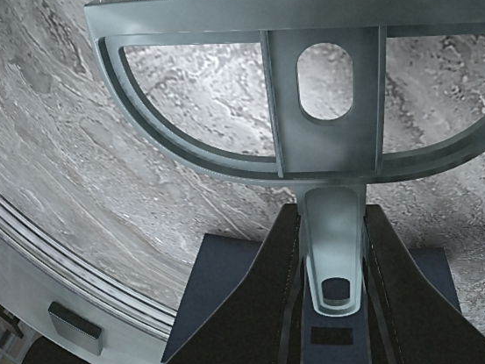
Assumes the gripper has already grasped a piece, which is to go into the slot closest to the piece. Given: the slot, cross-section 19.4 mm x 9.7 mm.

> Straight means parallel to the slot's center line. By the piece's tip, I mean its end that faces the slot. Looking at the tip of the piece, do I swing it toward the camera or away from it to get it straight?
Toward
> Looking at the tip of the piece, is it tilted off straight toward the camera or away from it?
Away
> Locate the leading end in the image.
(337, 309)
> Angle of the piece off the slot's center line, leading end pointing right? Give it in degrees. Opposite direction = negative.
7
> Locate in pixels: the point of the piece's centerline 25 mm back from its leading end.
(335, 280)
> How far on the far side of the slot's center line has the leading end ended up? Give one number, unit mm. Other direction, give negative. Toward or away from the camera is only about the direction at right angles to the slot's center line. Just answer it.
-1.9
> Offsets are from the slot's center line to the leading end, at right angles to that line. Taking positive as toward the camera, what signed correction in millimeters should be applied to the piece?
-1.9 mm
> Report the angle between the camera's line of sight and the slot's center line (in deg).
23
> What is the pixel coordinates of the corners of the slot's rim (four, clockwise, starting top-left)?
(311, 326), (352, 327), (353, 345), (310, 343)
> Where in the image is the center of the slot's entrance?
(332, 336)
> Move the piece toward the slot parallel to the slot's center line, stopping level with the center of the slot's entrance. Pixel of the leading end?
(330, 339)
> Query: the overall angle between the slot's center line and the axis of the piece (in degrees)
8
